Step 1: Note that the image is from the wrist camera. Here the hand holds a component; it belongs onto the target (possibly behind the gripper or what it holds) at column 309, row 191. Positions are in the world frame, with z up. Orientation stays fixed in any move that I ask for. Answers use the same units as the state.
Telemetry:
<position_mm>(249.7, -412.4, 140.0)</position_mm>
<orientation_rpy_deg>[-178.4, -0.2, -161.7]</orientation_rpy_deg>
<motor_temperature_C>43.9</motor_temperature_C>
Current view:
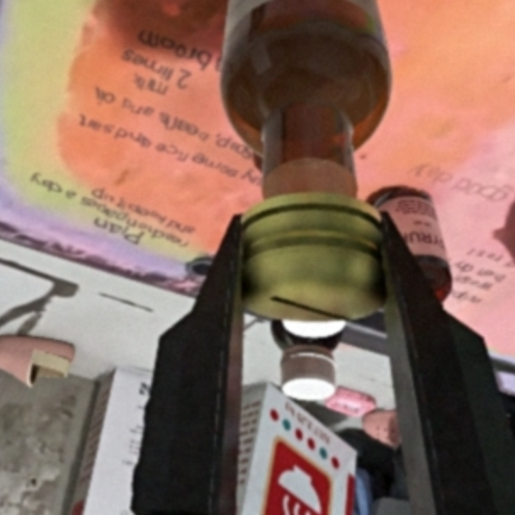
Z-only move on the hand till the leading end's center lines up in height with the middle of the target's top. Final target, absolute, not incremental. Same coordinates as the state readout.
(249.7, -412.4, 130.1)
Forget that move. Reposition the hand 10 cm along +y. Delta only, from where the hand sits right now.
(0.0, 100.0, 0.0)
